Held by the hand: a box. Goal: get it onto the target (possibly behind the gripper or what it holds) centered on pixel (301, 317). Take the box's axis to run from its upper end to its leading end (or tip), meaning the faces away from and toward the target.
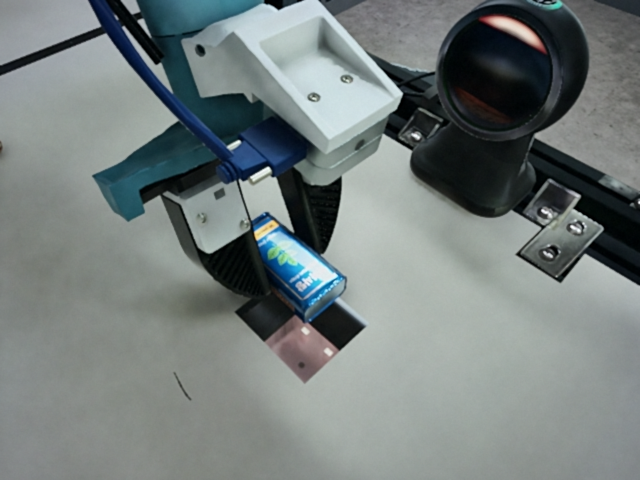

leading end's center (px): (285,273)
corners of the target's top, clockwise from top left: (232,312), (298,262), (370,323), (304,384)
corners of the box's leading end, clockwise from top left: (230,254), (268,228), (344,293), (305,325)
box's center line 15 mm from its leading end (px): (285,260)
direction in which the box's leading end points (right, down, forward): [-0.03, 0.62, 0.78]
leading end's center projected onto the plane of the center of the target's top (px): (286,283)
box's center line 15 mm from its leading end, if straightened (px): (285,260)
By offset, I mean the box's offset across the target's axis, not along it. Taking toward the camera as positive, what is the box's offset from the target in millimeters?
-29 mm
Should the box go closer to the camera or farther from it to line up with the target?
Closer
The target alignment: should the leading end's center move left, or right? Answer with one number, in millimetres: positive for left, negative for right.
-10
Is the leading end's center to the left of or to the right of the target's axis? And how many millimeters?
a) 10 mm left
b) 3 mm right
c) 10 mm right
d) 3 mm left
a
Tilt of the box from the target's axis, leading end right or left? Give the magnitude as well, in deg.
0 deg
